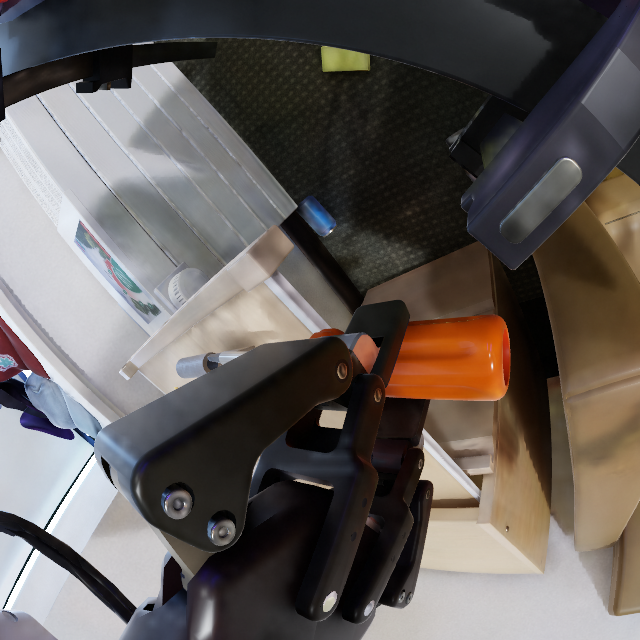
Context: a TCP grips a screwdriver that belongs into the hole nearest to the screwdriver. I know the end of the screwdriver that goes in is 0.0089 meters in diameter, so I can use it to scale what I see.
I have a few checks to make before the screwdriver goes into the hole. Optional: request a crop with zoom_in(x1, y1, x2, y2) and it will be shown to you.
zoom_in(150, 300, 250, 400)
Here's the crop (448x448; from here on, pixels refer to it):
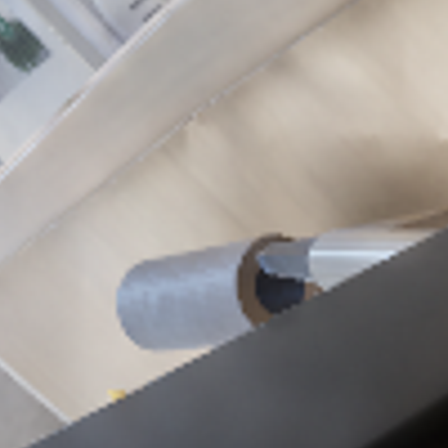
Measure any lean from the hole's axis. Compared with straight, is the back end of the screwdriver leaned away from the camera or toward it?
Toward the camera
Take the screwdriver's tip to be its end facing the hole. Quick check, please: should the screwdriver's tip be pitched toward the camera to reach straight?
Yes
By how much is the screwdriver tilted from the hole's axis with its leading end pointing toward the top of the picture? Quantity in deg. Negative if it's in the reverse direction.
+6.2
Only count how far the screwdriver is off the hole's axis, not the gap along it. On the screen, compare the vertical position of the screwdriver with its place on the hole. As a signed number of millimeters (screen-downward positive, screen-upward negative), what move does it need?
+5.0 mm
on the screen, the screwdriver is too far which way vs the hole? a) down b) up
b
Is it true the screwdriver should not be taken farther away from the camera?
No
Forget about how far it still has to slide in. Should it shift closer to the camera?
No
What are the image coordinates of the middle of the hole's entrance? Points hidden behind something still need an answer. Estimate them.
(280, 286)
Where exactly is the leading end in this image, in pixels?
(261, 258)
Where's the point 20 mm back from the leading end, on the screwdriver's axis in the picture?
(327, 260)
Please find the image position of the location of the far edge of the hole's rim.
(304, 282)
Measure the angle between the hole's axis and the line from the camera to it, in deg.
33.1
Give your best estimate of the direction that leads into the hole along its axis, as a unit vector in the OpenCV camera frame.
[-0.78, 0.18, 0.60]
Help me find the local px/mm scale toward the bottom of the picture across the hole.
6.2
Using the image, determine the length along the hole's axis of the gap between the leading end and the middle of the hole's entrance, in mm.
1.8
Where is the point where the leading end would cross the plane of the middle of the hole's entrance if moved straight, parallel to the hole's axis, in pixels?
(255, 259)
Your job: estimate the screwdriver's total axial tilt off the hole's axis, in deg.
6.9
